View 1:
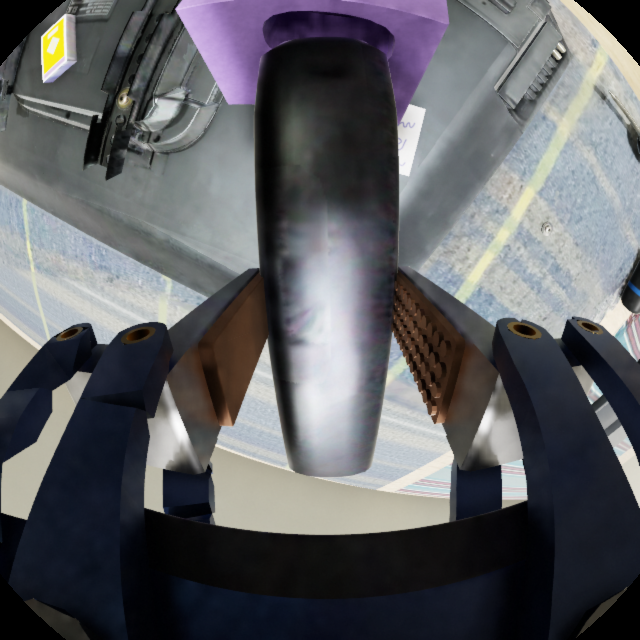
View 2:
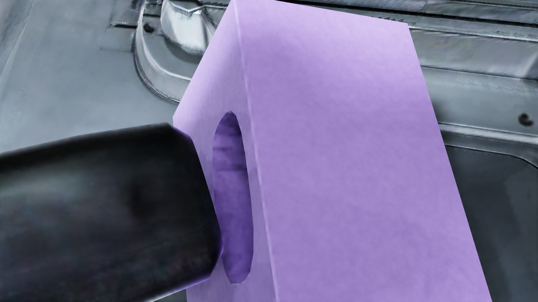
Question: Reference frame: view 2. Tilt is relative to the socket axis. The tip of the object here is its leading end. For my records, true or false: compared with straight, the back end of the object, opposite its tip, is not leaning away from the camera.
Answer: False
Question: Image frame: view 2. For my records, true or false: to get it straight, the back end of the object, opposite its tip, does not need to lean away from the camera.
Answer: True
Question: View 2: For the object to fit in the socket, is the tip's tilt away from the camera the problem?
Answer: No
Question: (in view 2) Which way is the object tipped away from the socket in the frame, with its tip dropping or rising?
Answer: rising
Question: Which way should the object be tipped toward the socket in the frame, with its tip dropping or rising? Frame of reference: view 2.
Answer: dropping
